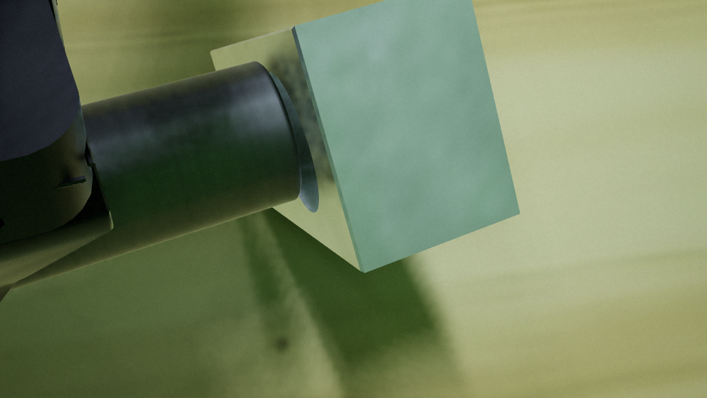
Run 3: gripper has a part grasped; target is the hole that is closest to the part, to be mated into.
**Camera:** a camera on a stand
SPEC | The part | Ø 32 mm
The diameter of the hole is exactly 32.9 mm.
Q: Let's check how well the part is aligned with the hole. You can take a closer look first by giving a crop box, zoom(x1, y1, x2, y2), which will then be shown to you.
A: zoom(110, 0, 480, 370)
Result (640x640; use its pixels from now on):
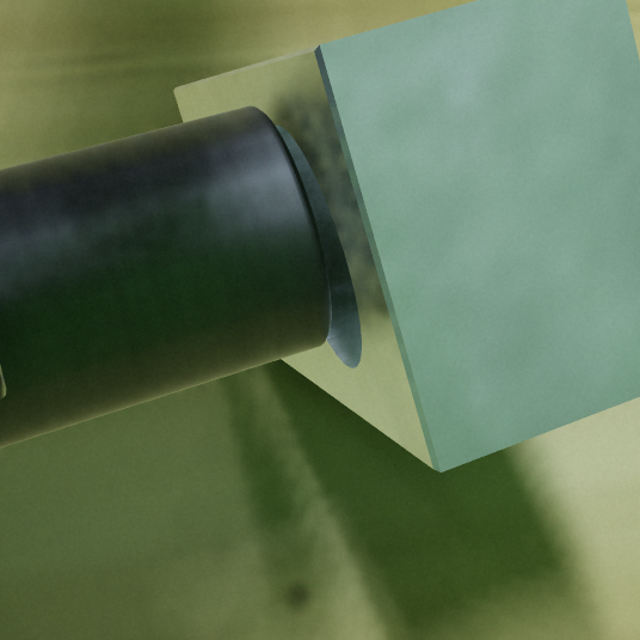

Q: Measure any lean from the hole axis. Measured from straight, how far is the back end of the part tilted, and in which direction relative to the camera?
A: 2°, toward the camera

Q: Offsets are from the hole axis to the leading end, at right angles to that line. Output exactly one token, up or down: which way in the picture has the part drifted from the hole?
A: up

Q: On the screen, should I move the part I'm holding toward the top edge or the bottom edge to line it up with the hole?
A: bottom

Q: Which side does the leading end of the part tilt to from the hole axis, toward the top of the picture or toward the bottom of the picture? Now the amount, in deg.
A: 2 deg down

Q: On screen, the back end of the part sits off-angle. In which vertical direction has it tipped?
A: Up

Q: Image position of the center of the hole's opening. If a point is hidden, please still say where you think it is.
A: x=313, y=248

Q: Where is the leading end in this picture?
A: x=287, y=226

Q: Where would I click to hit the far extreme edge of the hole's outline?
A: x=290, y=254

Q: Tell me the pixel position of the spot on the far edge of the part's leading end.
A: x=263, y=235

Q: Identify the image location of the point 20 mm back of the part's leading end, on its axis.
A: x=136, y=270

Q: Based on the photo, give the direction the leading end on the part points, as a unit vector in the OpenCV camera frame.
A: [0.91, -0.30, 0.29]

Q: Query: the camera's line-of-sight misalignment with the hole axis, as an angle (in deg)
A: 78

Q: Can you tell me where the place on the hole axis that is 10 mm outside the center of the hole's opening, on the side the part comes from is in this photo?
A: x=240, y=272

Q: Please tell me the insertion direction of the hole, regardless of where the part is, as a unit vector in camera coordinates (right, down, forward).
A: [0.91, -0.32, 0.26]

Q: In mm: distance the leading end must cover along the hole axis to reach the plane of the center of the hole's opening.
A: 2.5 mm

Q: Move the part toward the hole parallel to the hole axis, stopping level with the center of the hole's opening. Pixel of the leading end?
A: x=305, y=221

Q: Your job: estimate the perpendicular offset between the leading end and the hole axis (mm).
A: 3.8
